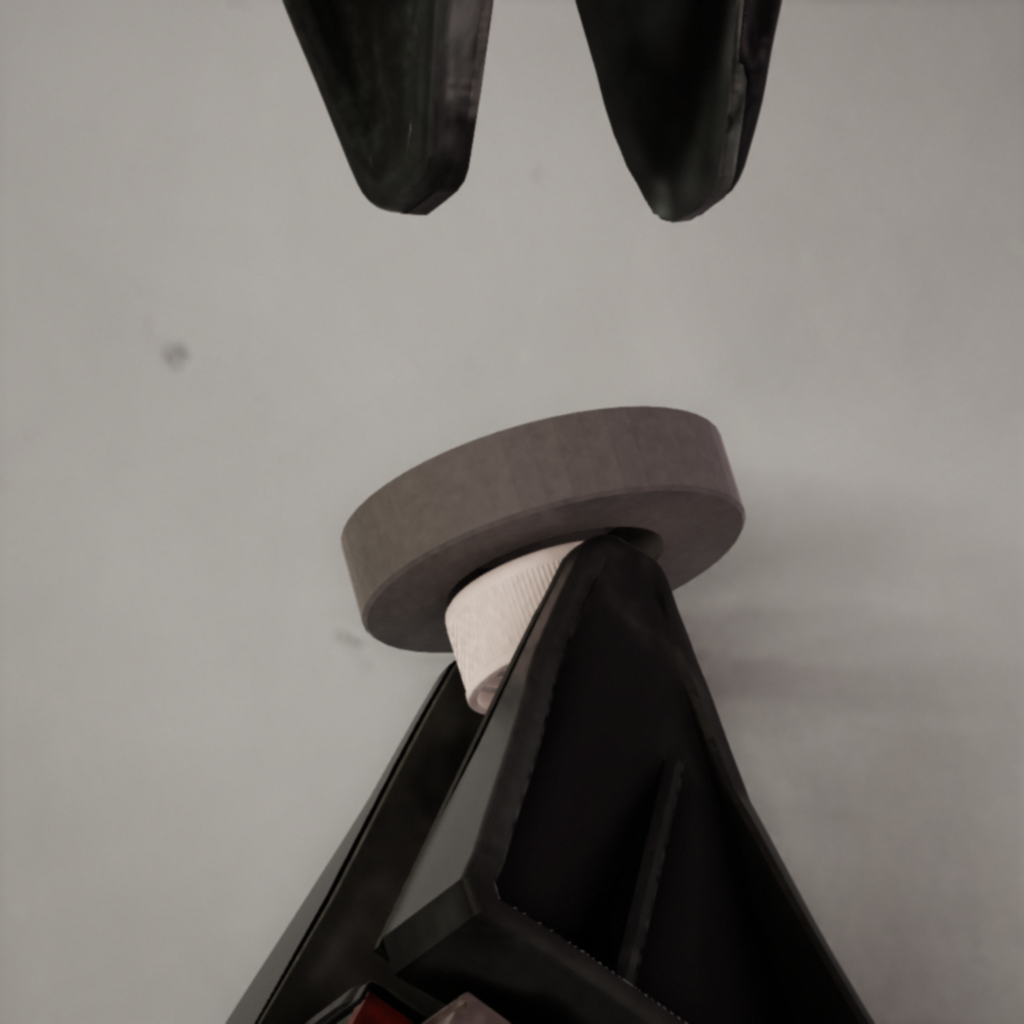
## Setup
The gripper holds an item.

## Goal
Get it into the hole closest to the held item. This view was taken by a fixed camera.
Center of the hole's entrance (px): [555, 574]
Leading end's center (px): [540, 581]
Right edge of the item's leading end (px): [637, 548]
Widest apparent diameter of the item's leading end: 205 px
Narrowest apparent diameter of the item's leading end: 66 px
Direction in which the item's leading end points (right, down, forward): [-0.30, -0.89, 0.34]
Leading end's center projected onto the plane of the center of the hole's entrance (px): [536, 569]
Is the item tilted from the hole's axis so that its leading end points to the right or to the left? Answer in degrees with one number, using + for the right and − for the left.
-2
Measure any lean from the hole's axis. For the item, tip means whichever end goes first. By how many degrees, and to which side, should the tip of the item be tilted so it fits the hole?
2° to the right
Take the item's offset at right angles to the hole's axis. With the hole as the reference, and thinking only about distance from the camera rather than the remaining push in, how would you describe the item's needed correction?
Further from the camera
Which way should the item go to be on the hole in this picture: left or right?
right
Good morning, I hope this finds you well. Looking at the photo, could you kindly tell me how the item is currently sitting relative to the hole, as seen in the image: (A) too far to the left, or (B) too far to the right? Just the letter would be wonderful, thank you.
A
